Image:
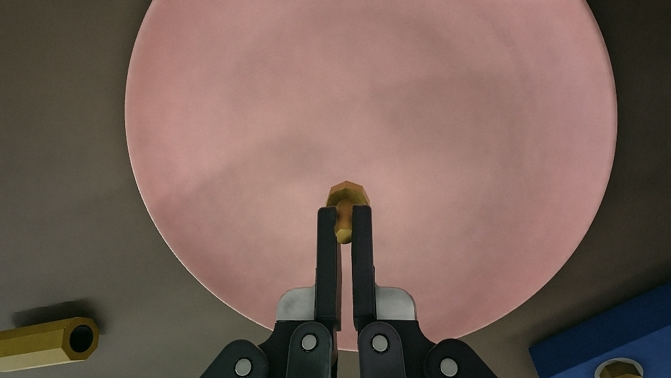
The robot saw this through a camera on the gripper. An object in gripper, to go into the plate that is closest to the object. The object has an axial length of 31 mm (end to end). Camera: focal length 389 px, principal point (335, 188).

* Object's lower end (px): (347, 199)
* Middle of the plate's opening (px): (352, 170)
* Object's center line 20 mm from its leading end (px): (345, 221)
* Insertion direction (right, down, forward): [0.15, -0.40, 0.91]
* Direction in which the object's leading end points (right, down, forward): [0.07, -0.35, 0.93]
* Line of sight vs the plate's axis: 22°
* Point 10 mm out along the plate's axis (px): (349, 180)
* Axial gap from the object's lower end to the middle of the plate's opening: 11 mm
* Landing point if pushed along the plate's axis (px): (350, 188)
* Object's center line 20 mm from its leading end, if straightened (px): (341, 224)
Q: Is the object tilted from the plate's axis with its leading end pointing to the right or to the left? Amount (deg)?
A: Left, 4°
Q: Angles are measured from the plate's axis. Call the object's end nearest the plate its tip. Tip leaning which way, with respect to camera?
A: Away from the camera.
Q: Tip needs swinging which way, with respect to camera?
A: Toward the camera.
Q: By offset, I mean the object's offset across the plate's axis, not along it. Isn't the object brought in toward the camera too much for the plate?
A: No
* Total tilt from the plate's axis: 5°
